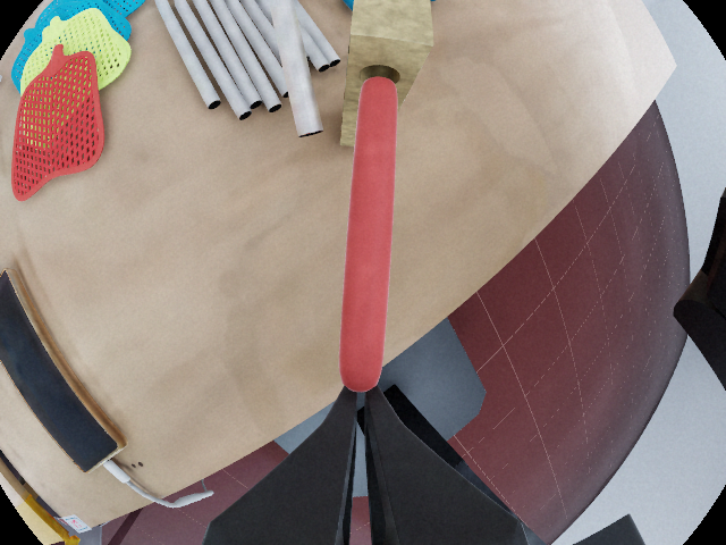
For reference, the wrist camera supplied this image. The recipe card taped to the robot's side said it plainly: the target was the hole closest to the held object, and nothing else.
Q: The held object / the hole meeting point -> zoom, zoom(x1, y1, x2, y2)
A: zoom(280, 10, 480, 210)
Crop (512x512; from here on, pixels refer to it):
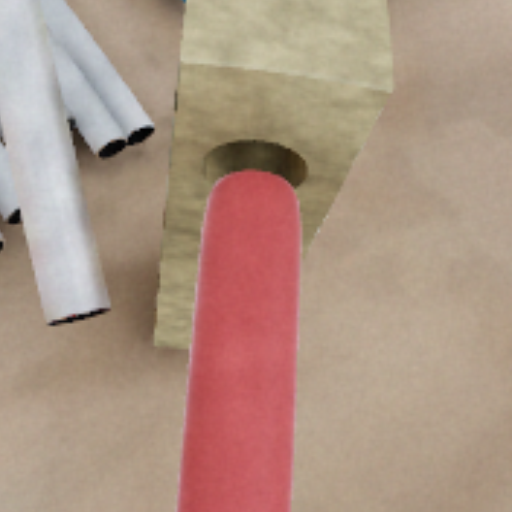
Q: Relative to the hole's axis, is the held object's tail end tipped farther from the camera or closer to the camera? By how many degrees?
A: 4 deg closer
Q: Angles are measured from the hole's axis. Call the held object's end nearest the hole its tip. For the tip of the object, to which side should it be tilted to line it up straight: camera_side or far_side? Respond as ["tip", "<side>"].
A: ["tip", "camera_side"]
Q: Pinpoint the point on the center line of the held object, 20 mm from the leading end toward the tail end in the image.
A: (246, 315)
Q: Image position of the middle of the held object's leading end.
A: (254, 192)
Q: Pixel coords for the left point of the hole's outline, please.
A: (199, 168)
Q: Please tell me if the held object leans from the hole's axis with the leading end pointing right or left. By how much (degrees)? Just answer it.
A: 1 deg right
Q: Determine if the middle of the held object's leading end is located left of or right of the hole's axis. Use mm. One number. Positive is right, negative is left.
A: 0.2
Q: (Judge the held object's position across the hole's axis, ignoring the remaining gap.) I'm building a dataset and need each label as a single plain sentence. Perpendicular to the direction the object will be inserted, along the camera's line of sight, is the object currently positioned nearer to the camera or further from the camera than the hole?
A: It is positioned nearer to the camera.
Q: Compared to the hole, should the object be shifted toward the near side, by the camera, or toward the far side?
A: Toward the far side, 5.5 mm.
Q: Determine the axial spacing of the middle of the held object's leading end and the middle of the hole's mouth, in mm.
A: 7.7
